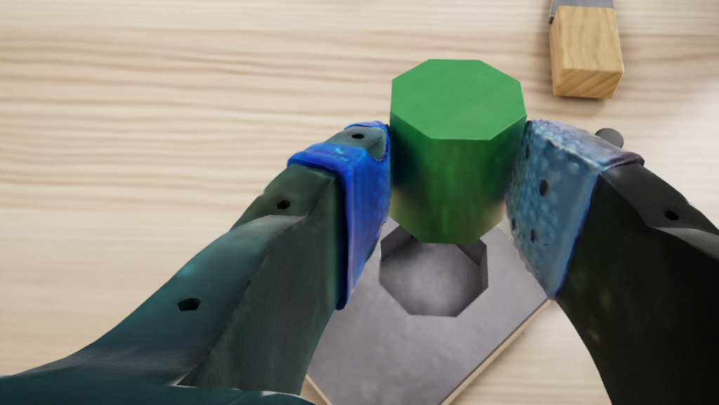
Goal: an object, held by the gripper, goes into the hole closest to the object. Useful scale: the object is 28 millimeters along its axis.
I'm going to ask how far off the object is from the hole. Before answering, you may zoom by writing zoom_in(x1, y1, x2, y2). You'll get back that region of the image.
zoom_in(210, 55, 560, 405)
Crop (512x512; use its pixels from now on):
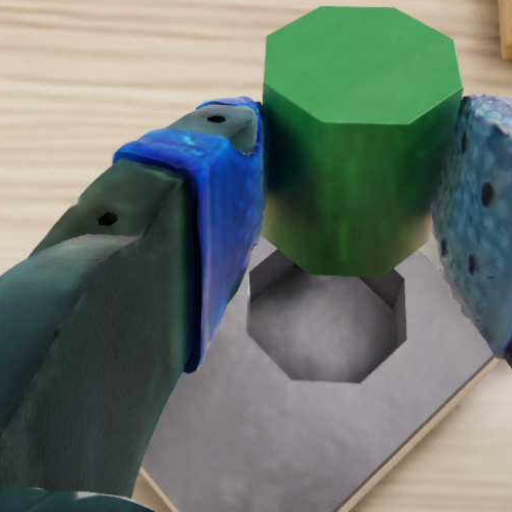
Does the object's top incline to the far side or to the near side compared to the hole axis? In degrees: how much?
far side, 15°
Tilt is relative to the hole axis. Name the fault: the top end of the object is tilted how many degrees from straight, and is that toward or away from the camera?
15 degrees away from the camera
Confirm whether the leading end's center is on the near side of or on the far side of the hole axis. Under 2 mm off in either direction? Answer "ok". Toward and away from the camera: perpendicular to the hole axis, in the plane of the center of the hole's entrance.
ok
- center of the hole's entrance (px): (326, 305)
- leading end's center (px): (342, 214)
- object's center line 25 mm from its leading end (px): (358, 79)
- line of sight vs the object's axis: 44°
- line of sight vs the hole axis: 23°
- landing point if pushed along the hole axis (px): (327, 304)
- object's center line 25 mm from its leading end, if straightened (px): (359, 117)
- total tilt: 15°
